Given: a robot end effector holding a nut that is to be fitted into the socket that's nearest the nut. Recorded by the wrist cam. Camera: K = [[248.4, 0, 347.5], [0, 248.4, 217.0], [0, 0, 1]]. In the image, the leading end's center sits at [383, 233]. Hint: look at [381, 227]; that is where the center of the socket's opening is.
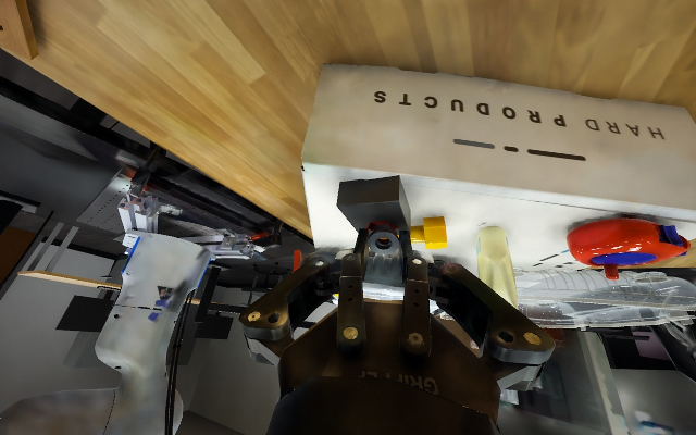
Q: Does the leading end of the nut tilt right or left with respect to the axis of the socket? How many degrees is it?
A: left, 1°

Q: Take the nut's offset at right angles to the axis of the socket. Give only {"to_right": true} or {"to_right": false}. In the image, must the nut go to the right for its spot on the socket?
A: {"to_right": false}

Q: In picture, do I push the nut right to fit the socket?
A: No

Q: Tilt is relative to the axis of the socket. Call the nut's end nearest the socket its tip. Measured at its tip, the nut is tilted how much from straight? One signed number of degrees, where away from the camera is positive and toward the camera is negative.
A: +27°

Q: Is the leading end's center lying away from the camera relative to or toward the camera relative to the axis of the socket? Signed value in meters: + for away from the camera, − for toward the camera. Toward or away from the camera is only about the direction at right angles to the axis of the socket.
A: -0.0031

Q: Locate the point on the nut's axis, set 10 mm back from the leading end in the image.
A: [383, 242]

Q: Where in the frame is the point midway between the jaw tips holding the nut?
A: [383, 240]

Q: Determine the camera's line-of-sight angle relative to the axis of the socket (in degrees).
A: 66°

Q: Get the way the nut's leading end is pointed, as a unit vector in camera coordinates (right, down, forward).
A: [0.13, -0.60, 0.79]

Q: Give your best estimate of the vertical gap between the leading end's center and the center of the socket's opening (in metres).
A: 0.0063 m

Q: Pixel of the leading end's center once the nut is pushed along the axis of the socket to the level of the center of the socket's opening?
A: [383, 226]

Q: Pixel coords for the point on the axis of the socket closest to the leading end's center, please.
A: [381, 234]
